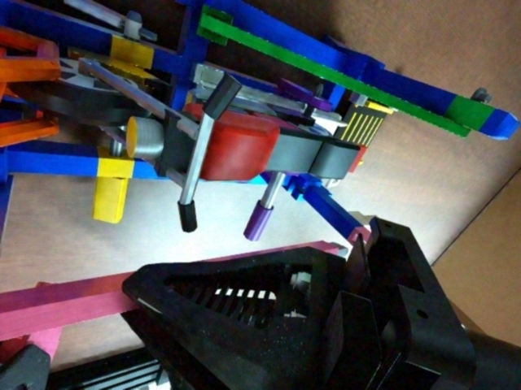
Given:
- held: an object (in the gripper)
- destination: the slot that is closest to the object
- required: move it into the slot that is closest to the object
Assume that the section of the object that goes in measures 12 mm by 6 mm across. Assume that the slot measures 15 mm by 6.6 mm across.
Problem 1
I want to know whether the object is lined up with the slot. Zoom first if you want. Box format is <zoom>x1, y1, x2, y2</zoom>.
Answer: <zoom>320, 200, 420, 300</zoom>
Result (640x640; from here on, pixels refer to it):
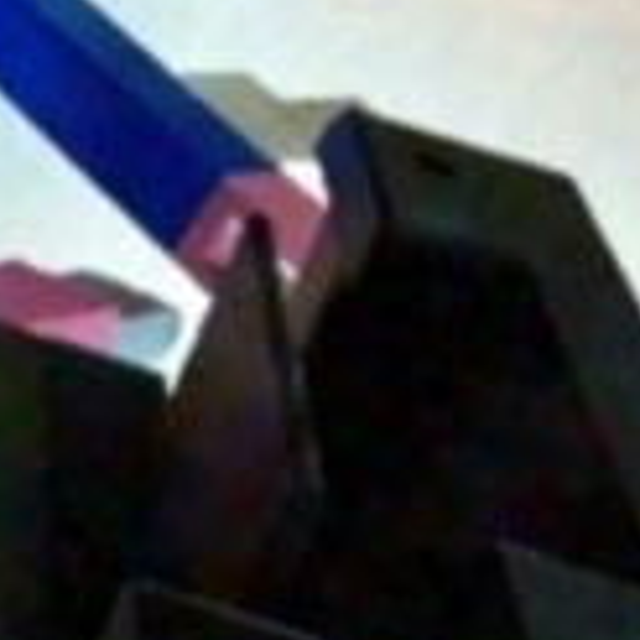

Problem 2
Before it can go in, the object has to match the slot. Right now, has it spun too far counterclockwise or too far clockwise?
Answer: counterclockwise

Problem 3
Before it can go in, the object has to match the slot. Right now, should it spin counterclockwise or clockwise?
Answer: clockwise

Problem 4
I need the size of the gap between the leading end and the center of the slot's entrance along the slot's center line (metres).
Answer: 0.0081 m

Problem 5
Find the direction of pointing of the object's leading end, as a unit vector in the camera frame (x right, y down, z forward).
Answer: [0.83, -0.02, 0.56]

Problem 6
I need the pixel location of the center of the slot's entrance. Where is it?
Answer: (273,291)

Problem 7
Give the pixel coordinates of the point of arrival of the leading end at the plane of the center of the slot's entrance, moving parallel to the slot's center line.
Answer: (192,301)

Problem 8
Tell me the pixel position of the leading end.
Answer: (147,309)

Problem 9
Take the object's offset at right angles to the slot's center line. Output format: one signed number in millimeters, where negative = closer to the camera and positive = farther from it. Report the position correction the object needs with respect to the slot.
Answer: -10.3

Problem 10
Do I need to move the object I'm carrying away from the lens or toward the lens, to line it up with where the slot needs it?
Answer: I need to move it toward the lens.

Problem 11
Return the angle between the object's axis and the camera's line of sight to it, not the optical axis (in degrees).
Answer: 41°

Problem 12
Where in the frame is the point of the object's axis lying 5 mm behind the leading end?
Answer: (115,315)
